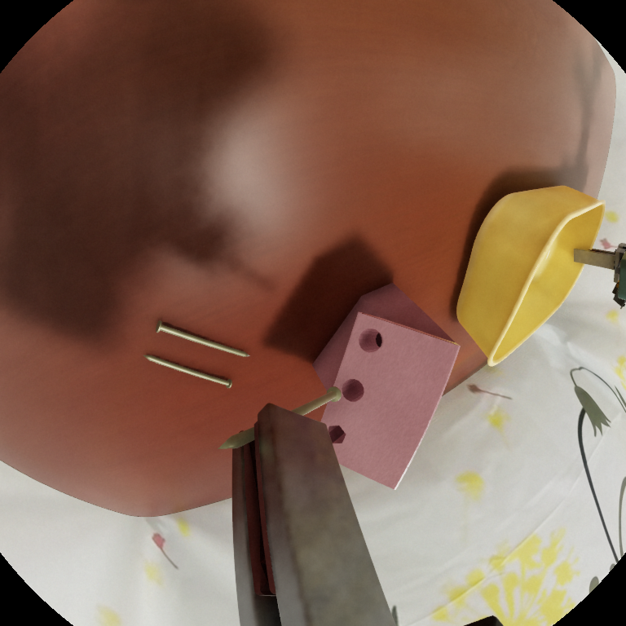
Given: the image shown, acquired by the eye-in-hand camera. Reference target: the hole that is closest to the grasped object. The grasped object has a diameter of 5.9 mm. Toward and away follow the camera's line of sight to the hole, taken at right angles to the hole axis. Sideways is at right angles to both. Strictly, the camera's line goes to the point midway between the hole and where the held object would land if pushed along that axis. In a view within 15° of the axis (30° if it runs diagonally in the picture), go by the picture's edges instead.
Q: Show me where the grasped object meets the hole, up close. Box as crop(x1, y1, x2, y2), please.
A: crop(290, 330, 390, 430)
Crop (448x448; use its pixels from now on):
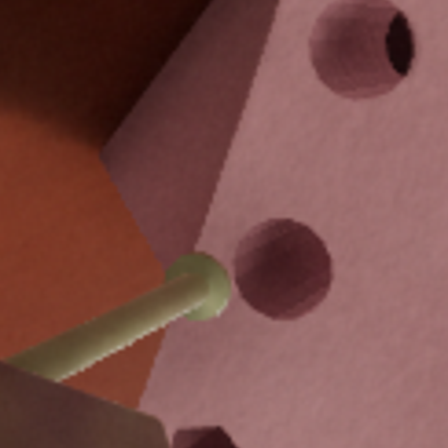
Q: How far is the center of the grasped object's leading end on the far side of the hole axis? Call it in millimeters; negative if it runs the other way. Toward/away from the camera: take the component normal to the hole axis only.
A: 2.0
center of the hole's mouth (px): (282, 269)
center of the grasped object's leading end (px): (199, 285)
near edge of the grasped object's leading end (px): (227, 270)
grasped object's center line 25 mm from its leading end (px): (54, 359)
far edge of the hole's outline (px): (238, 291)
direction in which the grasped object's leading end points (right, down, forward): [0.46, 0.06, 0.88]
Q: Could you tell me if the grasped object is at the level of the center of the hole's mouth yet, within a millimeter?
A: no
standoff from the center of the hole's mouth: 13.5 mm
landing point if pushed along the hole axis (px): (254, 258)
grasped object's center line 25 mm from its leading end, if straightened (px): (54, 352)
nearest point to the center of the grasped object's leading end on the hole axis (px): (229, 298)
